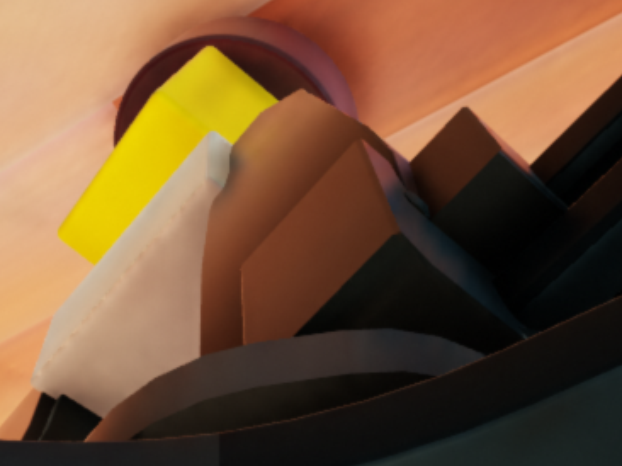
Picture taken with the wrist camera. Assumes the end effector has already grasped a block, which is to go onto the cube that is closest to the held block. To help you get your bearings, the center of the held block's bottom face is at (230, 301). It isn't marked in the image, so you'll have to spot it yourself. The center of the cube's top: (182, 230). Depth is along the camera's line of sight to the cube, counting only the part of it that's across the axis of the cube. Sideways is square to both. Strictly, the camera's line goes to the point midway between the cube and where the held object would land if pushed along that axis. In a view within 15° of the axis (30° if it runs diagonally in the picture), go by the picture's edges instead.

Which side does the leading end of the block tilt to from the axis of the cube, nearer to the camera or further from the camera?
Further

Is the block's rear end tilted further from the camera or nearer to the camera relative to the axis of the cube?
Nearer

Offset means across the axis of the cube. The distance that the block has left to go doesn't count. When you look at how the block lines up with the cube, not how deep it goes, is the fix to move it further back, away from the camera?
Yes

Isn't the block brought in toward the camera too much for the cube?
Yes

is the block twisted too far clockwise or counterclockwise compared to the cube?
clockwise

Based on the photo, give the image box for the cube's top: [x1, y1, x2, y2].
[50, 87, 324, 354]

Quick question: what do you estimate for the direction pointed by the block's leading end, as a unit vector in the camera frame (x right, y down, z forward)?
[-0.05, -0.50, 0.87]

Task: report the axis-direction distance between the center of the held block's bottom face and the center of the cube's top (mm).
25.7 mm

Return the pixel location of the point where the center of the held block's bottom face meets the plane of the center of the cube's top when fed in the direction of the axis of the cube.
(273, 213)

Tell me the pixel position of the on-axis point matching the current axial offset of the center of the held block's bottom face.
(121, 319)
